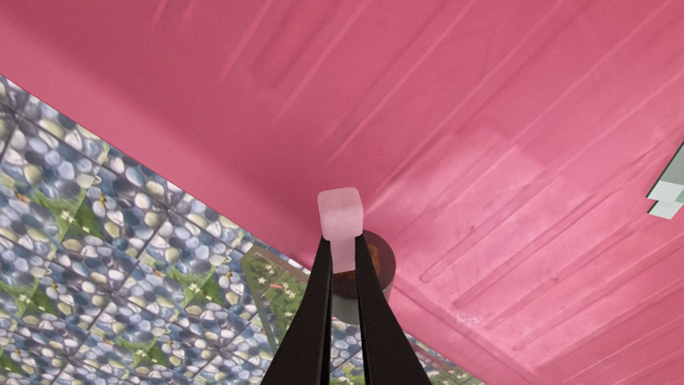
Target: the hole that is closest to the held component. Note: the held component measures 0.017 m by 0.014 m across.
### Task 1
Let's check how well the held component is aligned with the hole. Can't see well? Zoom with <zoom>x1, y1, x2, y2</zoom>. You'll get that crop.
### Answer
<zoom>250, 160, 390, 300</zoom>
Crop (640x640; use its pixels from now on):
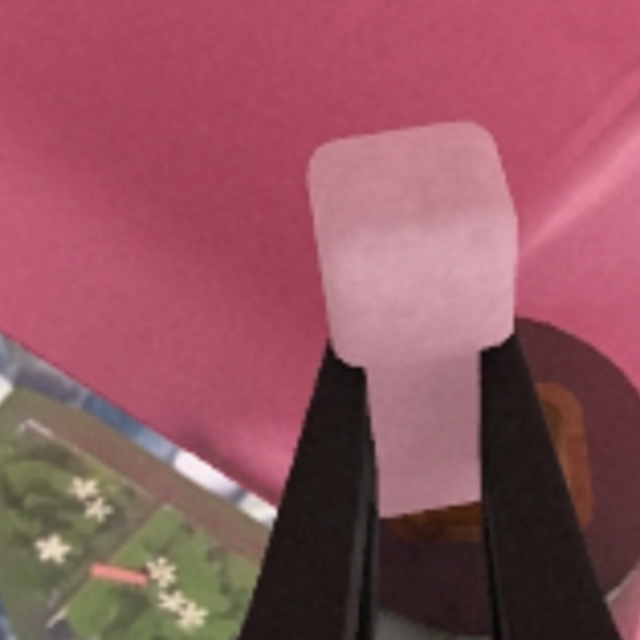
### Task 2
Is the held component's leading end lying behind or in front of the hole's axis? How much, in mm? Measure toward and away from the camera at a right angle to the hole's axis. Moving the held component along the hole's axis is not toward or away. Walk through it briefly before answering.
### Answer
Leading end at (425, 461), hole at (485, 460)
Gap along the axis ≈ 1.3 mm
Pushed straight in, it lands at (426, 466)
Its miss has a component of 5.0 px toward the viewer
Scale that way ≈ 7.91 px/mm
Offset = 5.0 / 7.91 = 0.6 mm
Final answer: in front, 0.6 mm
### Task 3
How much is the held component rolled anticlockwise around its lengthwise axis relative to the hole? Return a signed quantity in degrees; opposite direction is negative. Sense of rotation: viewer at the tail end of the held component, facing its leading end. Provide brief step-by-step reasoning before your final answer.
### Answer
Across its leading end, its midline runs from (356, 473) to (495, 448)
Matched to the hole, that would run from (355, 463) to (496, 458)
So it's rolled about 9° anticlockwise
Final answer: +9
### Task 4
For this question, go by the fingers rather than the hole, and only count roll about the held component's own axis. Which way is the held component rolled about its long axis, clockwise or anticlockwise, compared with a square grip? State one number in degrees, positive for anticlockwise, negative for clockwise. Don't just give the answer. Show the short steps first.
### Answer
Across its leading end, its midline runs from (356, 473) to (495, 448)
Square in the fingers, that would run from (355, 463) to (496, 459)
So it's rolled about 9° anticlockwise
Final answer: +9
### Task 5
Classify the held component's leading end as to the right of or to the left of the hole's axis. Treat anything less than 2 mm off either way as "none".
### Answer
left
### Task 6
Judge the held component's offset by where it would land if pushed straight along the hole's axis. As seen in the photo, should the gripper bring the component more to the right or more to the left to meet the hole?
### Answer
It should bring it more to the right.
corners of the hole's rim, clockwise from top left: (402, 402), (561, 396), (574, 522), (403, 528)
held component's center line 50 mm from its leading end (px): (408, 175)
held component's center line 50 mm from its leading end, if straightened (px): (406, 172)
